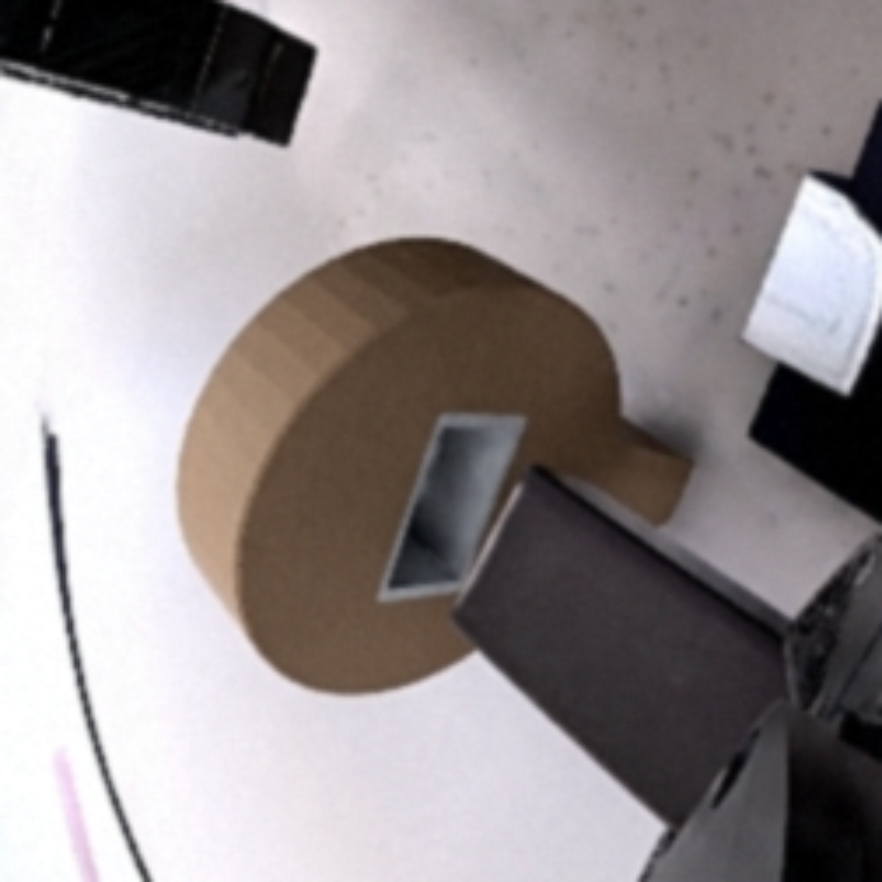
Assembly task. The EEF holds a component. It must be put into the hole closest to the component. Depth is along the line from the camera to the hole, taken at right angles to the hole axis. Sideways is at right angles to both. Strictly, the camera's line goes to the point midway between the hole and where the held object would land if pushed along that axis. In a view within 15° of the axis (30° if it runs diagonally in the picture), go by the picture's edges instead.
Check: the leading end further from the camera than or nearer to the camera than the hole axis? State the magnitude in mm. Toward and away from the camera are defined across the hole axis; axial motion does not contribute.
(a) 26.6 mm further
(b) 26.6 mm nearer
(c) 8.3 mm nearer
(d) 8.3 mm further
d

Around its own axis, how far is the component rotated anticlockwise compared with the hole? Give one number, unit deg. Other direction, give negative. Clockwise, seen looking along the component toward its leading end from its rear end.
-13

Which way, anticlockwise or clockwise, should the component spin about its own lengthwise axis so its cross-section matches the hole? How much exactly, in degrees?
anticlockwise, 13°

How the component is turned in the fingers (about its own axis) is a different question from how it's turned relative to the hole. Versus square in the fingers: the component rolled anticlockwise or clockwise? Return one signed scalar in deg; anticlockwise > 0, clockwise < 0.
0

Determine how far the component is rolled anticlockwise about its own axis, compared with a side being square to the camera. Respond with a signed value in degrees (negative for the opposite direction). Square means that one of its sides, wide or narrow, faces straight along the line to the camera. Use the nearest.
17

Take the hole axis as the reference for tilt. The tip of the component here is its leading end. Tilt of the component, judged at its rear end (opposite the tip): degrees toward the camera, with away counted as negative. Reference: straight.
7°

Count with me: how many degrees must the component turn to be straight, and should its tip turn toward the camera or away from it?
7 degrees, toward the camera.

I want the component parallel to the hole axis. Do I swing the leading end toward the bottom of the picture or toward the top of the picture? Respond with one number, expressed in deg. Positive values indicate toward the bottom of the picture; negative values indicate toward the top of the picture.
0
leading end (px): [518, 550]
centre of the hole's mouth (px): [451, 509]
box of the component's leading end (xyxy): [443, 459, 590, 630]
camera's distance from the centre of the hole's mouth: 22.0 cm
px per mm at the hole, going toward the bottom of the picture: 4.3
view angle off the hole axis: 51°
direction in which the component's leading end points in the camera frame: [-0.62, -0.39, 0.68]
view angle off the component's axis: 49°
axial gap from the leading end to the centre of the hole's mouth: 15.8 mm
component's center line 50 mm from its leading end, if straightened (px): [676, 680]
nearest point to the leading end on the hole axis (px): [493, 546]
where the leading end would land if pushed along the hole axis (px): [476, 514]
